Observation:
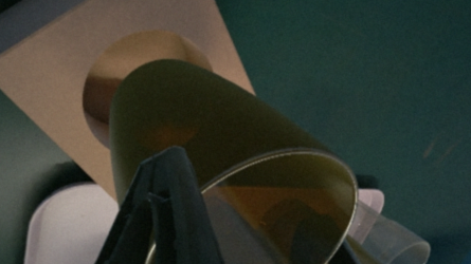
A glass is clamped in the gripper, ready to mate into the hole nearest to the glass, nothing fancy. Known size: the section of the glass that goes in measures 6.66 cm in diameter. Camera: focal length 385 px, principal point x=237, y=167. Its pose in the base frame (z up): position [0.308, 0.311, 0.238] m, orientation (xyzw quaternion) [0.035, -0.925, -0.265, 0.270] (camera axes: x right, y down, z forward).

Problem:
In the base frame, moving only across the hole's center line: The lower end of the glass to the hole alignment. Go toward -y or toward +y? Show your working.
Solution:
Move to the right ≈ -2.2 mm, along [-0.97, -0.24, 0.00]
Move toward the bottom of the picture ≈ -2.5 mm, along [-0.24, 0.97, 0.00]
y: -2.2 × -0.24 + -2.5 × 0.97 = -1.9 mm
=> -y
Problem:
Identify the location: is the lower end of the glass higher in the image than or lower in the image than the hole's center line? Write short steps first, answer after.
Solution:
Leading end at x=163, y=108, hole at x=154, y=99
Gap along the axis ≈ 6.7 mm
Pushed straight in, it lands at x=159, y=103
Its miss has a component of 4.5 px toward the bottom of the picture
Scale that way ≈ 1.83 px/mm
Offset = 4.5 / 1.83 = 2.5 mm
=> Lower
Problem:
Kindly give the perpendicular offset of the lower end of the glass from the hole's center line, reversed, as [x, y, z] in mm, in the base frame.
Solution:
[2.8, -1.9, 0.0]
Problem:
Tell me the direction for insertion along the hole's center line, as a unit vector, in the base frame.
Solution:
[0.00, 0.00, -1.00]
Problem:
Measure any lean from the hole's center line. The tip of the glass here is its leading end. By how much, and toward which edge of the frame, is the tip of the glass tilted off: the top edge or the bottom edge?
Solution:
3° toward the top edge
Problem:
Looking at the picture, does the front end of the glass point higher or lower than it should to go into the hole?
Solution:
higher
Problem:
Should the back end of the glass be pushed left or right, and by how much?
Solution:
Right, 3°
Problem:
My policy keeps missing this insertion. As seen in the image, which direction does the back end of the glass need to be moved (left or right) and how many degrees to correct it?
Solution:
Right, 3 degrees
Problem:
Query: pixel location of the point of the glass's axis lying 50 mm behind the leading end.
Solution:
x=202, y=165
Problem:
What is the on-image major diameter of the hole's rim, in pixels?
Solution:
137 px
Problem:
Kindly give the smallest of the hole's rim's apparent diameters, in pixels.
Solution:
124 px
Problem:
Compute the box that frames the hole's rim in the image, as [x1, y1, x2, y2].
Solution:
[82, 29, 215, 158]
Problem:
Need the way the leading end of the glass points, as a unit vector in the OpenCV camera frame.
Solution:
[-0.44, -0.56, 0.70]
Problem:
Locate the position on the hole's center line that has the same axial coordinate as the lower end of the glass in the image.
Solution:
x=159, y=105
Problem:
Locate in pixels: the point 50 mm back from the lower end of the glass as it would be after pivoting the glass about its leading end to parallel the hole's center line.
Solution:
x=207, y=158
